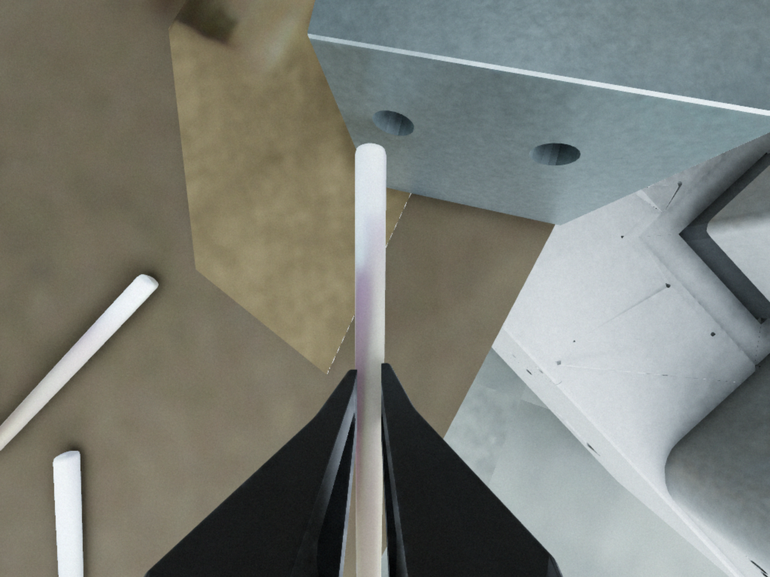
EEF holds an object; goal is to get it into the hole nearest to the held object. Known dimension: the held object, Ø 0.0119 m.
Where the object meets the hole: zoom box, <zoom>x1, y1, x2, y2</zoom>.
<zoom>290, 20, 500, 230</zoom>
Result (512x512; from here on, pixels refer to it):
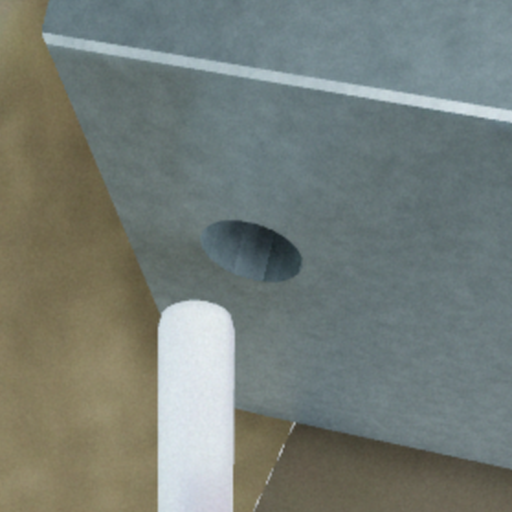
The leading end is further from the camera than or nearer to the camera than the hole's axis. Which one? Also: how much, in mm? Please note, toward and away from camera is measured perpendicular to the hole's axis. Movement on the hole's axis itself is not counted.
2.8 mm further
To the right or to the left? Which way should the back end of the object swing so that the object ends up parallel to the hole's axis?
Left
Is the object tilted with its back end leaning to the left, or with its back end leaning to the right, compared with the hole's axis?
Right
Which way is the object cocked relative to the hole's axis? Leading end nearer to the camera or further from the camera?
Further
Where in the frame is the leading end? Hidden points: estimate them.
x=196, y=314
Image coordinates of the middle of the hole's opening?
x=251, y=253
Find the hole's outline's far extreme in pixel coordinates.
x=243, y=277
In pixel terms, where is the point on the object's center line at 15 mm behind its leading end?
x=195, y=407
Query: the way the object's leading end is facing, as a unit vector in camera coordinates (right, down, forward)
[0.00, -1.00, 0.04]
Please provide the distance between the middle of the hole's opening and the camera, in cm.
12.9 cm
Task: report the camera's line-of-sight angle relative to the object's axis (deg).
62
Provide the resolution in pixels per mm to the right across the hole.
6.5
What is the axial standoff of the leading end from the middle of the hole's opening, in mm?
10.4
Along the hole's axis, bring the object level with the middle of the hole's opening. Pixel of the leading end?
x=212, y=250
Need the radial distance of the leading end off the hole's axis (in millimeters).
6.7
